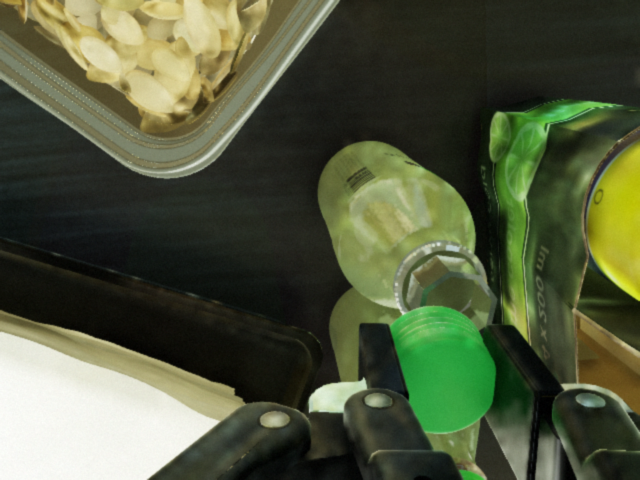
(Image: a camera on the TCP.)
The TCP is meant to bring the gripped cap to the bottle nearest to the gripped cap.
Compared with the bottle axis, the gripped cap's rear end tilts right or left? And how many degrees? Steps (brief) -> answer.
Leading end at (429, 350)
10 mm back along its center line: (436, 370)
If it were straight, that would be at (439, 368)
The difference has a component of 2.1 px left
At about 4.19 px/mm, that's 2.1 / 4.19 = 0.5 mm
Its rear end leans asin(0.5 / 10) = 3° that way, so its leading end points right
Final answer: Left, 3°

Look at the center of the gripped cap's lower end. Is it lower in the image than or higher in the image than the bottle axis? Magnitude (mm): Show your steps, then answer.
Leading end at (429, 350), bottle at (457, 309)
Gap along the axis ≈ 2.5 mm
Pushed straight on, it lands at (427, 346)
Its miss has a component of 36.7 px toward the bottom of the picture
Scale that way ≈ 3.73 px/mm
Offset = 36.7 / 3.73 = 9.8 mm
Final answer: Lower, 9.8 mm
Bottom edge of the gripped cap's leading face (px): (427, 396)
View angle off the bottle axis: 25°
